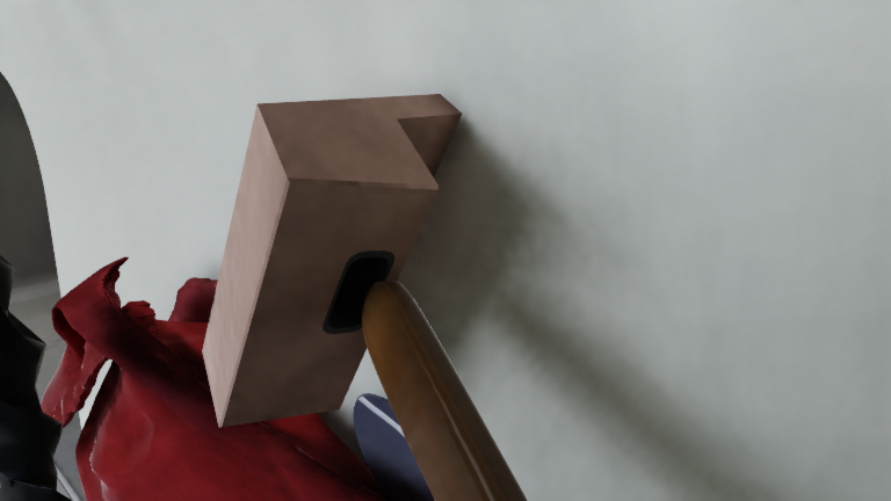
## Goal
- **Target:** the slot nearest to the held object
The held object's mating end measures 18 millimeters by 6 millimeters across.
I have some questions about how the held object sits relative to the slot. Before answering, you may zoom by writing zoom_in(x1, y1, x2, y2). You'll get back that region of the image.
zoom_in(210, 171, 540, 501)
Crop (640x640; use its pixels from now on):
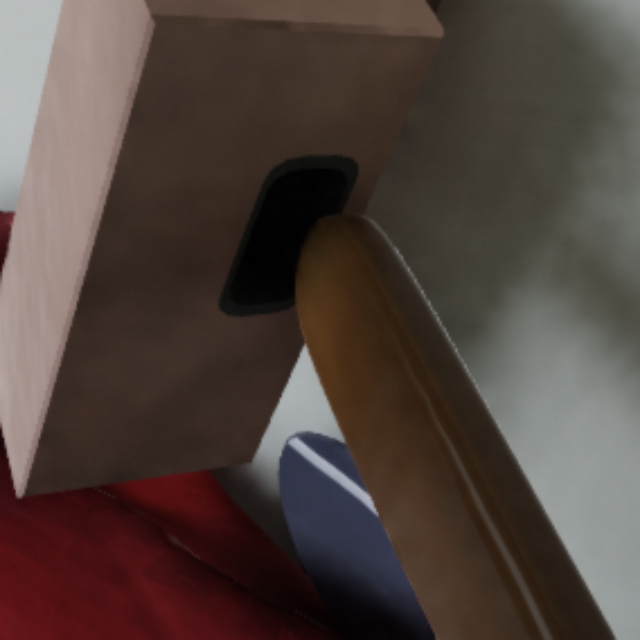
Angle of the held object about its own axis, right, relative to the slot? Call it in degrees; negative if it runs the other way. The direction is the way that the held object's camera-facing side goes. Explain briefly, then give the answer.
Across its leading end, its midline runs from (296, 240) to (345, 238)
Matched to the slot, that would run from (296, 240) to (344, 239)
So it's rolled about 2° left
Answer: -2
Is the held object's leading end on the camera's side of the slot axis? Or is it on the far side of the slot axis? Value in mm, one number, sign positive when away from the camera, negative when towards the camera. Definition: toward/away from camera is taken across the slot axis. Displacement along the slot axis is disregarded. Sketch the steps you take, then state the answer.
Leading end at (321, 239), slot at (286, 239)
Gap along the axis ≈ 1.0 mm
Pushed straight in, it lands at (318, 233)
Its miss has a component of 6.8 px away from the camera
Scale that way ≈ 5.67 px/mm
Offset = 6.8 / 5.67 = 1.2 mm
Answer: 1.2
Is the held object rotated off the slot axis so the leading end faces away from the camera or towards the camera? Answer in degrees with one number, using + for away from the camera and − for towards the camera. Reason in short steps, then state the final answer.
If it were straight, the held object would be seen about 53° from end-on
It's seen about 49° from end-on
Its tail end leans 53 - 49 = 4° towards the camera, so its leading end points away from the camera
Answer: 4
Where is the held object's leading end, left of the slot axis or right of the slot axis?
Right
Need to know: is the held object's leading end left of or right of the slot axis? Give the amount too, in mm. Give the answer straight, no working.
3.3 mm right
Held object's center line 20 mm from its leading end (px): (387, 377)
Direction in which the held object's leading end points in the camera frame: [-0.40, -0.63, 0.67]
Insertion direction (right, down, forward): [-0.40, -0.68, 0.61]
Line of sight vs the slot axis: 52 degrees
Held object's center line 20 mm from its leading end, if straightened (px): (388, 386)
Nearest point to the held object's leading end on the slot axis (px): (289, 246)
